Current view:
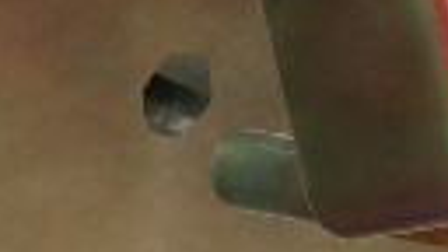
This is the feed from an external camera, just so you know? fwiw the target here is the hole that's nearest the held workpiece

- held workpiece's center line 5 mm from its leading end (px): [275, 175]
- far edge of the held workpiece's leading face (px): [264, 180]
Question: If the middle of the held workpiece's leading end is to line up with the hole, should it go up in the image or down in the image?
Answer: up
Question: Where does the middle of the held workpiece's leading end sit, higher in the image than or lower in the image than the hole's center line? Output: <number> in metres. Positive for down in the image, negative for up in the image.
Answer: 0.0036
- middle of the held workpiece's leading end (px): [235, 168]
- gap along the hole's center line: 0.0116 m
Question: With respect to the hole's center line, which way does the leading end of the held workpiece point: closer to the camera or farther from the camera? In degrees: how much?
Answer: 4 deg farther
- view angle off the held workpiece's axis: 42 deg
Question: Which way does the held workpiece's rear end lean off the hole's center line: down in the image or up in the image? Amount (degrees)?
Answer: 10 deg up
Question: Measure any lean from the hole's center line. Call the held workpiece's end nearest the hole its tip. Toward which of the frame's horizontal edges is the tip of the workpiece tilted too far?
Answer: Toward the bottom edge
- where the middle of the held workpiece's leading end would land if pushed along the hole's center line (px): [146, 127]
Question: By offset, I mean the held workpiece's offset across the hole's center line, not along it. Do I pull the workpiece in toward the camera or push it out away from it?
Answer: Push it out away from the camera, 1.7 mm.
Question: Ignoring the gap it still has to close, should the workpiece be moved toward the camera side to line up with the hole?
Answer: No
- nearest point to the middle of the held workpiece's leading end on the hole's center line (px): [266, 134]
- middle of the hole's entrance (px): [177, 94]
